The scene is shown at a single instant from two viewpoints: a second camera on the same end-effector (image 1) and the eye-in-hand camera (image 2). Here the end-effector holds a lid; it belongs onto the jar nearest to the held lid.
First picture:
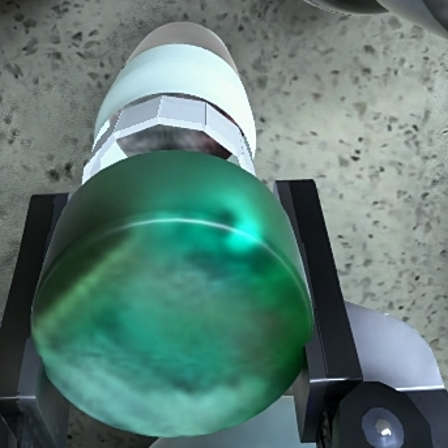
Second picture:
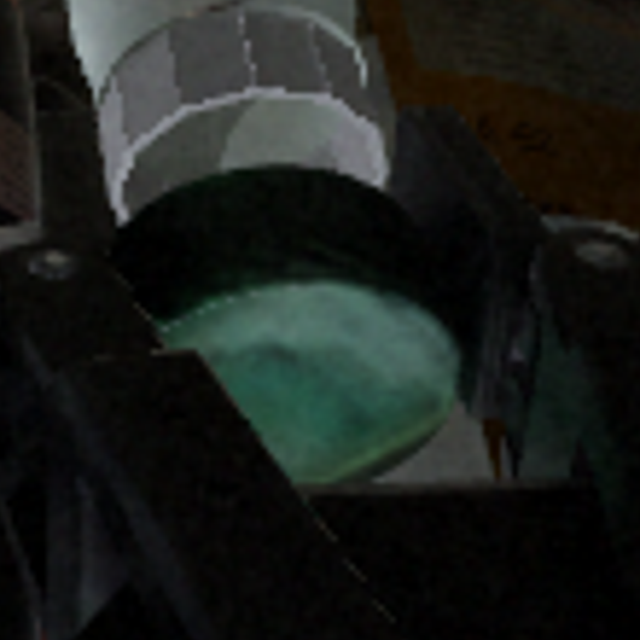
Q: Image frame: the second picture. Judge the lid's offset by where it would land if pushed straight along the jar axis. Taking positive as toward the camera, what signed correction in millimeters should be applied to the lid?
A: -2 mm
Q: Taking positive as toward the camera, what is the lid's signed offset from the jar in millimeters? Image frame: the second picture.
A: +2 mm
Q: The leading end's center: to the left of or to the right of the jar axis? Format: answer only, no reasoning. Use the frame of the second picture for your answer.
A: Left
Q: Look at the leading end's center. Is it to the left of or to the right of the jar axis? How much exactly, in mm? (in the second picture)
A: Left, 2 mm
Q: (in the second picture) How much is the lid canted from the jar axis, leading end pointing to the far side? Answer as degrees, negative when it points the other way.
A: 6.5
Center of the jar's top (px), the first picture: [168, 203]
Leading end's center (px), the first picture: [175, 257]
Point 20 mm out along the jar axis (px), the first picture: [161, 260]
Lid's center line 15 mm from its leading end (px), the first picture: [173, 325]
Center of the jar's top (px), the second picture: [248, 184]
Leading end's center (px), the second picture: [256, 289]
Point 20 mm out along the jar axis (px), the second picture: [276, 312]
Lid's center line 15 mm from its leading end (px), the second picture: [278, 389]
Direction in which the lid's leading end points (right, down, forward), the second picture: [-0.05, -0.65, 0.76]
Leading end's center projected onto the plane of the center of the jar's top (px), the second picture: [233, 179]
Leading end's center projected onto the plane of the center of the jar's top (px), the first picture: [179, 208]
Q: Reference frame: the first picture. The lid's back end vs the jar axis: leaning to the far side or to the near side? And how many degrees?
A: Far side, 6.2°
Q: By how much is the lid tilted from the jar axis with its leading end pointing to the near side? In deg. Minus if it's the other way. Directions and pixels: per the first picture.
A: 6.2
